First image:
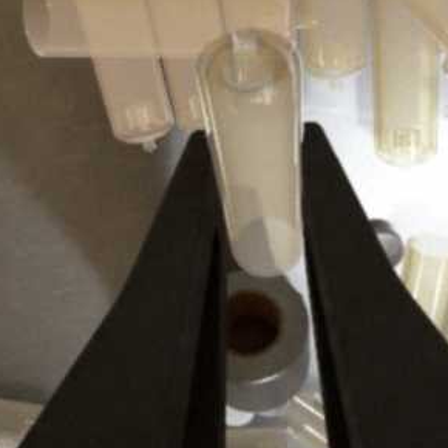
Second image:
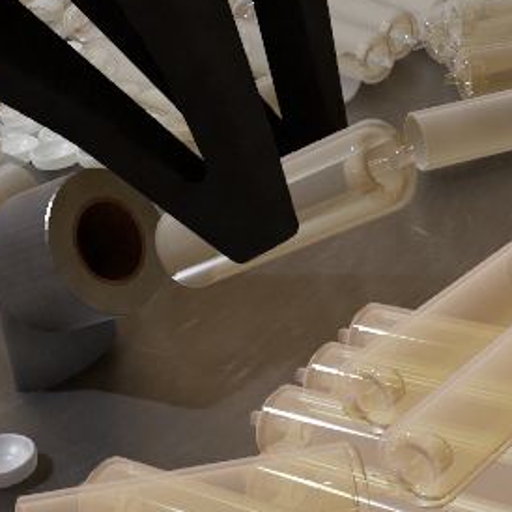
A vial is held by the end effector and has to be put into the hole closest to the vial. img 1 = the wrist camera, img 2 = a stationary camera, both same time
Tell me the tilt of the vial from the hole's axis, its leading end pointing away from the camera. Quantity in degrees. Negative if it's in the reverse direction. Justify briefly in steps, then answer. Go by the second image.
Leading end at (187, 247)
50 mm back along its center line: (391, 161)
If it were straight, that would be at (402, 182)
The difference has a component of 4.0 px toward the camera
At about 4.24 px/mm, that's 4.0 / 4.24 = 0.9 mm
Its tail end leans asin(0.9 / 50) = 1° that way, so its leading end points away from the camera
Answer: +1
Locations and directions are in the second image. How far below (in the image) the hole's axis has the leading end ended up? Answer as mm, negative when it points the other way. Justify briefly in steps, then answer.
Leading end at (187, 247), hole at (109, 241)
Gap along the axis ≈ 25.8 mm
Pushed straight in, it lands at (97, 275)
Its miss has a component of 28.8 px down in the image
Scale that way ≈ 5.44 px/mm
Offset = 28.8 / 5.44 = 5.3 mm
Answer: +5.3
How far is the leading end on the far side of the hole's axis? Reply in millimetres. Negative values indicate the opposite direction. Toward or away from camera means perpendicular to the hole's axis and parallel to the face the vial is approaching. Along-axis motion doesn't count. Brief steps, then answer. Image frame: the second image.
The second image: leading end at (187, 247), hole at (109, 241)
The first image: leading end at (267, 244), hole at (247, 322)
Let g be the gap along the axis, d the offset away from the second image's camera, and s the offset downward in the second image
s ≈ 5.3 mm
In the second image it looks 12.2 mm out along the axis: 0.64 g + 0.77 d - 0.01 s = 12.2
In the first image it looks 7.0 mm across the axis (right is positive): -0.93 d + 0.37 s = 7.0
Solving: g = 25.7 mm, d = -5.4 mm
Answer: -5.4
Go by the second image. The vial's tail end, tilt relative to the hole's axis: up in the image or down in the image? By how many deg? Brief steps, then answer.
Leading end at (187, 247)
50 mm back along its center line: (391, 161)
If it were straight, that would be at (402, 182)
The difference has a component of 23.7 px up in the image
At about 6.71 px/mm, that's 23.7 / 6.71 = 3.5 mm
Its tail end leans asin(3.5 / 50) = 4° that way, so its leading end points down in the image
Answer: 4° up
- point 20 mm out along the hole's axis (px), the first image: (239, 278)
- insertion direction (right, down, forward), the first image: [0.10, 0.63, 0.77]
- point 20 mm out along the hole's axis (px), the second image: (178, 218)
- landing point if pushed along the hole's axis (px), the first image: (274, 304)
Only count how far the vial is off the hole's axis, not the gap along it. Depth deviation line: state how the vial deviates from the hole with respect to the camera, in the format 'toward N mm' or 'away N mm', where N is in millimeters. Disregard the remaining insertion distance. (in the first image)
away 3.3 mm
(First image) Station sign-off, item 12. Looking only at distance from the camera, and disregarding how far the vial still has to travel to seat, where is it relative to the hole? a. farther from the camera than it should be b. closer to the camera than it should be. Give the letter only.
a
